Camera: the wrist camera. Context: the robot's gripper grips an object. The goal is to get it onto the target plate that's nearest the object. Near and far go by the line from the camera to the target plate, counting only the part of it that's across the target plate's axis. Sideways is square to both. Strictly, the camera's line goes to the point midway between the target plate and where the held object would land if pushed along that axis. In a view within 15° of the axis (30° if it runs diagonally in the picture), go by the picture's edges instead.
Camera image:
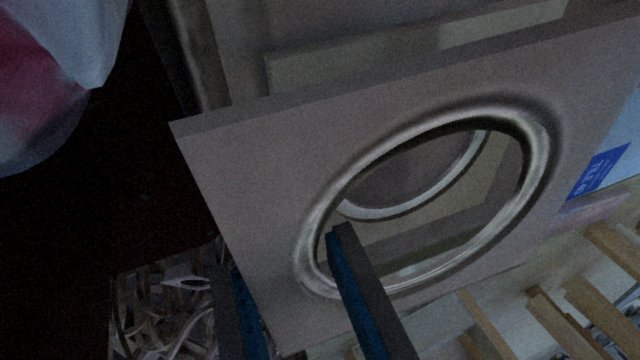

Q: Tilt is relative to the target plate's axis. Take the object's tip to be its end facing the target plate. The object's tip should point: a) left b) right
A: a
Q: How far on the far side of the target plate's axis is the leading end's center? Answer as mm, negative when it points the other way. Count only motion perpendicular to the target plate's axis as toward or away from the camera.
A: -28.7
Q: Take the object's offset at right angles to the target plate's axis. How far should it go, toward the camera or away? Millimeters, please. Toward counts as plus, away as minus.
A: -28.7 mm
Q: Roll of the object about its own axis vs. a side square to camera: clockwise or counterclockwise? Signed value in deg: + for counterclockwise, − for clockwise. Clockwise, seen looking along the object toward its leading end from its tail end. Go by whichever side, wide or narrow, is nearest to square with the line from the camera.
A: -26
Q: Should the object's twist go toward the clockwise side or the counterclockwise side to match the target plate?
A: clockwise
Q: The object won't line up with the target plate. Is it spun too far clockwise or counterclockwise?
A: It's spun 3° too far counterclockwise.
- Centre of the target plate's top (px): (412, 155)
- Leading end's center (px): (420, 218)
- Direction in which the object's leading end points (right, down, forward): [-0.32, -0.67, 0.67]
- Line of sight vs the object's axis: 61 degrees
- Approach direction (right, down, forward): [-0.36, -0.65, 0.67]
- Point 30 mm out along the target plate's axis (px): (450, 198)
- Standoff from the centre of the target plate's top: 44.7 mm
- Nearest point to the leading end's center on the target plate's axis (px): (473, 223)
